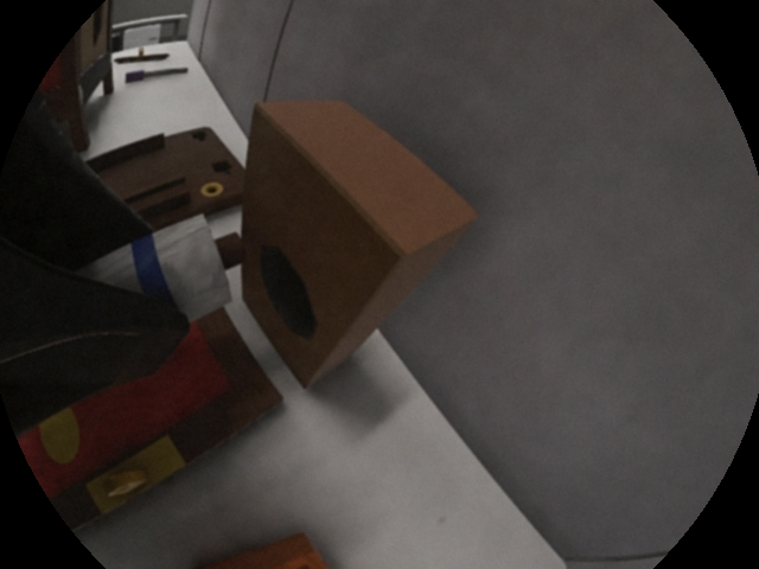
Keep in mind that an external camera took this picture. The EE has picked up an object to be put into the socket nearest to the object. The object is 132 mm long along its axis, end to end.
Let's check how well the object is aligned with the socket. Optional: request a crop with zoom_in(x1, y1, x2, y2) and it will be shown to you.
zoom_in(20, 60, 370, 410)
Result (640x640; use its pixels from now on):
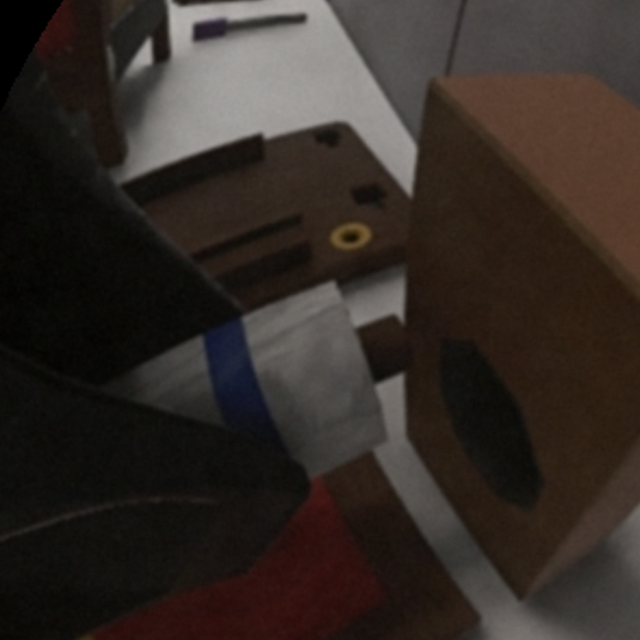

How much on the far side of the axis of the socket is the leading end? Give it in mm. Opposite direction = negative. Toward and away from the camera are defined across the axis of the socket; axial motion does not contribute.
1

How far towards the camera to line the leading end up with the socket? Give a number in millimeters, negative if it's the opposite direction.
1

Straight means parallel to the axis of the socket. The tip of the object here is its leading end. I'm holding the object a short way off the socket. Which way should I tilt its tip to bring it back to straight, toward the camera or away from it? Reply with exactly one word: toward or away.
away

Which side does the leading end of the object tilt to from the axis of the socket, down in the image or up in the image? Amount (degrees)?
Down, 1 degree

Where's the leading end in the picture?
(403, 341)

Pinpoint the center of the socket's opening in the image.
(483, 427)

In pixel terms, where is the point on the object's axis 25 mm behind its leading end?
(253, 405)

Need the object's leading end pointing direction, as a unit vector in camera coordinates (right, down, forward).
[0.71, -0.39, 0.58]

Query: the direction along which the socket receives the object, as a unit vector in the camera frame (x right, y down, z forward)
[0.66, -0.40, 0.63]

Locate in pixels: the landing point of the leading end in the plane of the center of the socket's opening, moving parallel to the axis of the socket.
(438, 327)
